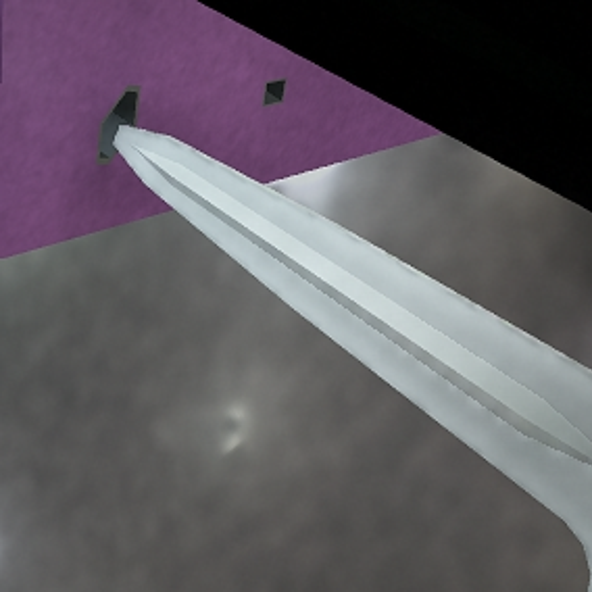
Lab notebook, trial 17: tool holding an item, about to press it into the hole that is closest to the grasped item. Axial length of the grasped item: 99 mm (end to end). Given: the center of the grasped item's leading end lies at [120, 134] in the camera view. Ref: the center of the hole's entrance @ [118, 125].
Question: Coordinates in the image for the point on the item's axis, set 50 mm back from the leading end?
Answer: [529, 411]
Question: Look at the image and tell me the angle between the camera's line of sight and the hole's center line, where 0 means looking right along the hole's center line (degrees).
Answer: 48 deg
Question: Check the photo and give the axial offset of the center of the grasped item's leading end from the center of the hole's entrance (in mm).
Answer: 5.4 mm
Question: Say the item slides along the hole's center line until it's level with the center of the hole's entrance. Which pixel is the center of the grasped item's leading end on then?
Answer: [83, 108]
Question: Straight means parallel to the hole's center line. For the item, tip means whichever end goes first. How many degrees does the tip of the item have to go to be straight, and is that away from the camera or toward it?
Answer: 4°, away from the camera
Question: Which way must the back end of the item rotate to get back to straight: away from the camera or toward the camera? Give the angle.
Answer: Toward the camera, 4°
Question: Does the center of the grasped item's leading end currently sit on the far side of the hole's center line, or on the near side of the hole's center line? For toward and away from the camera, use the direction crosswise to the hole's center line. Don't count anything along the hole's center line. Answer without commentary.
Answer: Near side
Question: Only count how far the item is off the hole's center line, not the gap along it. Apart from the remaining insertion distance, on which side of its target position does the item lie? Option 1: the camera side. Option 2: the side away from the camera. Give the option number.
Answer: 1
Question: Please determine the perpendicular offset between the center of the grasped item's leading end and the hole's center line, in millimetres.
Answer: 5.0 mm
